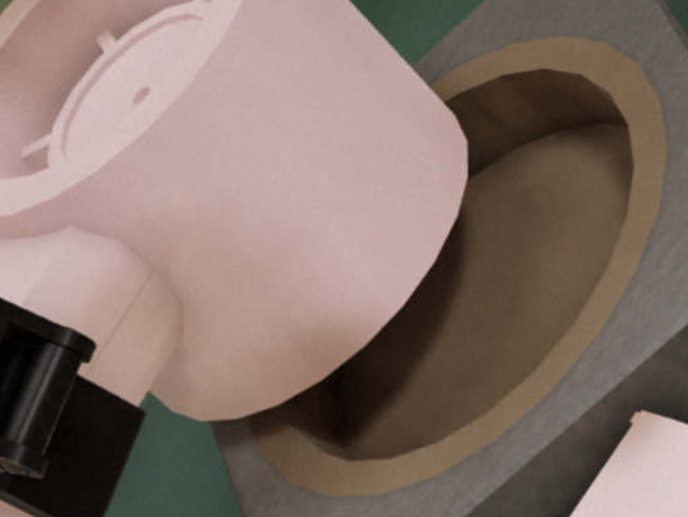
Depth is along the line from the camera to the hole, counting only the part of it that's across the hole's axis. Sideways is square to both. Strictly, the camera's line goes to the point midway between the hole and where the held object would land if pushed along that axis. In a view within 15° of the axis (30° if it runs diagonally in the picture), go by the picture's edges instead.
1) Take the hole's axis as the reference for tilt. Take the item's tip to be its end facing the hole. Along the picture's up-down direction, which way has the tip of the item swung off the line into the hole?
Downward
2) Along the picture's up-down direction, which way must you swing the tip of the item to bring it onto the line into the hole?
Upward
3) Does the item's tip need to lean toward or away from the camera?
It needs to lean away from the camera.
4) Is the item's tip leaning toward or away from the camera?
It's leaning toward the camera.
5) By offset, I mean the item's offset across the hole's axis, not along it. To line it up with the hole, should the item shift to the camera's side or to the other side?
the camera's side
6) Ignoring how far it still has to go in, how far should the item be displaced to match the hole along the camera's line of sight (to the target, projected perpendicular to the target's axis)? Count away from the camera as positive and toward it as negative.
-24.8 mm
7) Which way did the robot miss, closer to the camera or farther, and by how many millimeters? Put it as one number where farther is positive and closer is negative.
+24.8 mm
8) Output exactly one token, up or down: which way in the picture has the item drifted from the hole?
down
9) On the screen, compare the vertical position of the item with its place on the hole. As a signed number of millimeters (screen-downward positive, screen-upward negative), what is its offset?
+12.5 mm
